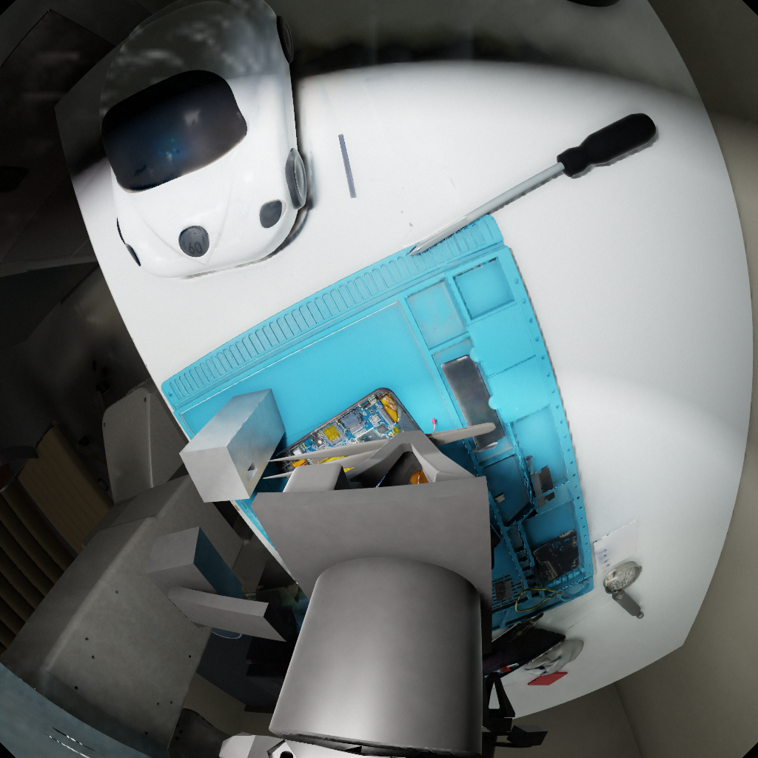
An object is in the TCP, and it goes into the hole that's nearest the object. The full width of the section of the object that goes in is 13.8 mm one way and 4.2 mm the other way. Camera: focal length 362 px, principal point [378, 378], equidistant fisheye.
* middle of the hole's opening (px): [251, 471]
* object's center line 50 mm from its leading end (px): [345, 456]
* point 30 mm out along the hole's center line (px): [295, 465]
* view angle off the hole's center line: 62 degrees
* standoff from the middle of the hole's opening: 11.4 mm
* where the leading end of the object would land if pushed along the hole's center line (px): [248, 471]
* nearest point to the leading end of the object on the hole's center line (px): [268, 469]
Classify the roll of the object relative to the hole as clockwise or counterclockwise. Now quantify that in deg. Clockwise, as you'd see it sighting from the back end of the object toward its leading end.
counterclockwise, 17 degrees
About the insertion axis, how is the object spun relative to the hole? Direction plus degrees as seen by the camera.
CCW 17°
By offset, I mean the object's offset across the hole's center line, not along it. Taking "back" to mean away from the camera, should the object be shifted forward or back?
back
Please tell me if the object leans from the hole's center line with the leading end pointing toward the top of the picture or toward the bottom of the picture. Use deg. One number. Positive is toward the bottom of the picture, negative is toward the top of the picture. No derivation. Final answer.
1
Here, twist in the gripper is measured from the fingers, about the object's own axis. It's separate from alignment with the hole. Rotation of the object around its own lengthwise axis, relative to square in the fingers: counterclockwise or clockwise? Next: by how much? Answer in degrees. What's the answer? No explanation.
counterclockwise, 13 degrees
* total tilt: 1 degree
